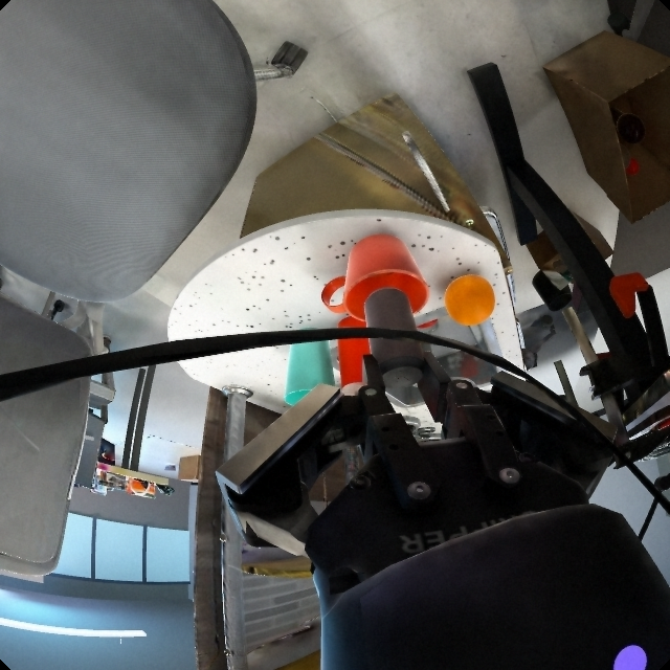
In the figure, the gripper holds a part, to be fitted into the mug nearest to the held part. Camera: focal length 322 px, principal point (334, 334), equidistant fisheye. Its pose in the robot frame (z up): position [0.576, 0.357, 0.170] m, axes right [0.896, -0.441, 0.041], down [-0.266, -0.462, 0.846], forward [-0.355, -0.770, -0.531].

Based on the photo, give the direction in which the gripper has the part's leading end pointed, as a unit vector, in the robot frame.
[-0.05, -0.09, -1.00]
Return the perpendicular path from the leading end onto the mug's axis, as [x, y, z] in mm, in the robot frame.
[-2.6, -13.9, 0.0]
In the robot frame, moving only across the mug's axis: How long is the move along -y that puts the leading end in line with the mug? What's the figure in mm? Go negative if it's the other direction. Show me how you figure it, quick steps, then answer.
Move right ≈ 0.6 mm, along [0.97, -0.22, 0.00]
Move farther from the camera ≈ 14.1 mm, along [-0.22, -0.97, 0.00]
y: 0.6 × -0.22 + 14.1 × -0.97 = -13.8 mm
Final answer: 13.8
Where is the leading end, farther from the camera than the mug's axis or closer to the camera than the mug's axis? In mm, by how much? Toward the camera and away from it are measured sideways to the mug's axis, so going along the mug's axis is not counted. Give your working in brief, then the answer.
Leading end at (385, 300), mug at (386, 299)
Gap along the axis ≈ 11.2 mm
Pushed straight in, it lands at (383, 286)
Its miss has a component of 13.6 px closer to the camera
Scale that way ≈ 0.97 px/mm
Offset = 13.6 / 0.97 = 14.0 mm
Final answer: closer, 14.0 mm
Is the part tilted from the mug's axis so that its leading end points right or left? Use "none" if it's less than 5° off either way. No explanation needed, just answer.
none
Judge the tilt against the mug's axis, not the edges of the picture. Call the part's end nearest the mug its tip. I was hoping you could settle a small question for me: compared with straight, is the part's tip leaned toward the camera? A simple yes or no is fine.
No
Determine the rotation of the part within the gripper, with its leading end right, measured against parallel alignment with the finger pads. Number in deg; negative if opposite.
-1
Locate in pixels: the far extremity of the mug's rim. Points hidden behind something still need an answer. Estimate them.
(390, 321)
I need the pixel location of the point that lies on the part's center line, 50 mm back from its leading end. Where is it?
(399, 371)
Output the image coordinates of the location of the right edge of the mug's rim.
(426, 293)
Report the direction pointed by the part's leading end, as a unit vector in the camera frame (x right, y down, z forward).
[-0.05, -0.79, 0.61]
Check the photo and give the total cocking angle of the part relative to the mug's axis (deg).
6°
